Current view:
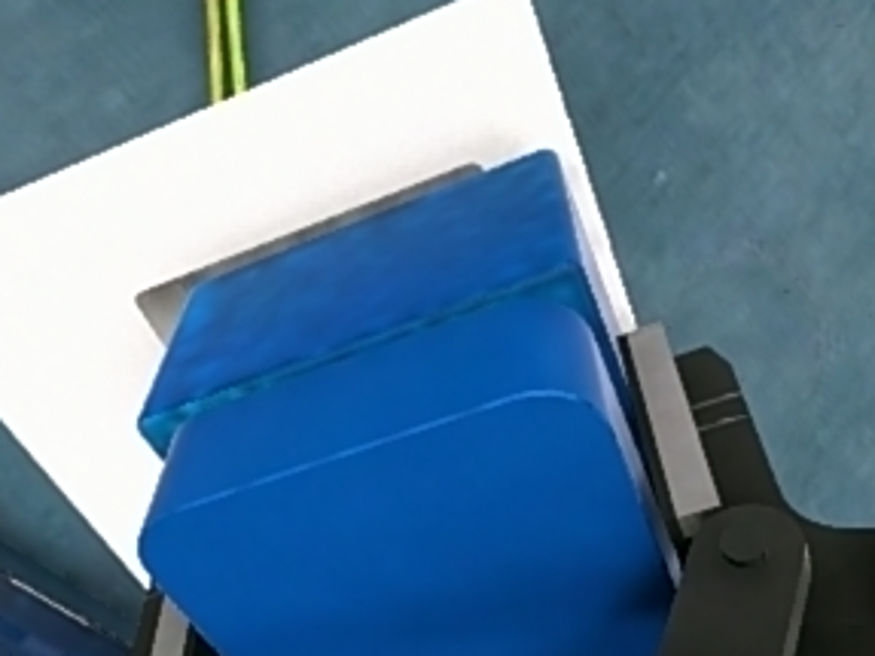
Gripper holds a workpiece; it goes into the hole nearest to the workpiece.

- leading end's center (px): x=441, y=374
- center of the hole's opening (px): x=379, y=383
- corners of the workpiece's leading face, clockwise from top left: x=185, y=289, x=554, y=143, x=663, y=448, x=360, y=542
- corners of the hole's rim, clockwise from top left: x=129, y=295, x=480, y=158, x=598, y=459, x=305, y=551
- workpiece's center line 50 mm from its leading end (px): x=439, y=594
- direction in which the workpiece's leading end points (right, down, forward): [-0.02, -0.64, 0.77]
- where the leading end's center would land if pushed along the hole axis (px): x=442, y=359
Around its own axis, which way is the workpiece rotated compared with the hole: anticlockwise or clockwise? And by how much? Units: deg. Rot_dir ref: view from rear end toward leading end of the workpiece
anticlockwise, 1 degree
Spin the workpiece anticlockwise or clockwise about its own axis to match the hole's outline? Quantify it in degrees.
clockwise, 1 degree
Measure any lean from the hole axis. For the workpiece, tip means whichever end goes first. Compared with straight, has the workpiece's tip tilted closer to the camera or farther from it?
Closer to the camera.
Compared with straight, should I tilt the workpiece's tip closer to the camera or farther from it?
Farther from the camera.
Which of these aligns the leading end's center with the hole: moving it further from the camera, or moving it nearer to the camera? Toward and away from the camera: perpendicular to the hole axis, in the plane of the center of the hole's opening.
further
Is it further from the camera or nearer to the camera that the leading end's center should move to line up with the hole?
further
